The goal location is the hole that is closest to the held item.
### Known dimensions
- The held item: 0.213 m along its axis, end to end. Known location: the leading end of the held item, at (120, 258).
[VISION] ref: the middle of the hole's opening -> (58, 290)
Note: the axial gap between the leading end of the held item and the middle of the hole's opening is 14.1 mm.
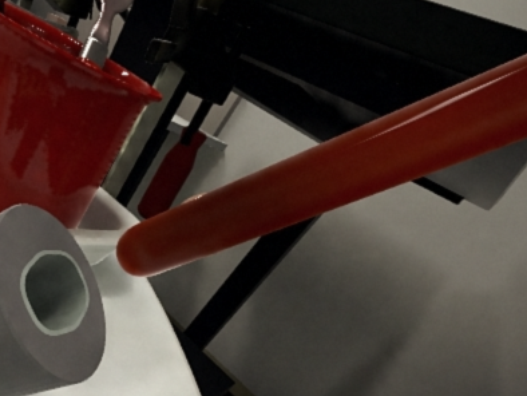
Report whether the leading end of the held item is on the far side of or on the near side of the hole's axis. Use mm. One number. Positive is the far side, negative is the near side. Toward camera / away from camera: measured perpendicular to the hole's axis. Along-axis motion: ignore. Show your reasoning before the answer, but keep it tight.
Leading end at (120, 258), hole at (58, 290)
Gap along the axis ≈ 14.1 mm
Pushed straight in, it lands at (61, 282)
Its miss has a component of 4.8 px to the far side
Scale that way ≈ 2.39 px/mm
Offset = 4.8 / 2.39 = 2.0 mm
So: 2.0
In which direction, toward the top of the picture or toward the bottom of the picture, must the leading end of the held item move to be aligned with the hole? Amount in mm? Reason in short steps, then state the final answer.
Leading end at (120, 258), hole at (58, 290)
Gap along the axis ≈ 14.1 mm
Pushed straight in, it lands at (61, 282)
Its miss has a component of 6.2 px toward the top of the picture
Scale that way ≈ 4.84 px/mm
Offset = 6.2 / 4.84 = 1.3 mm
So: Down, 1.3 mm
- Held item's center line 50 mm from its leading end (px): (474, 116)
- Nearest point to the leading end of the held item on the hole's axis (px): (119, 266)
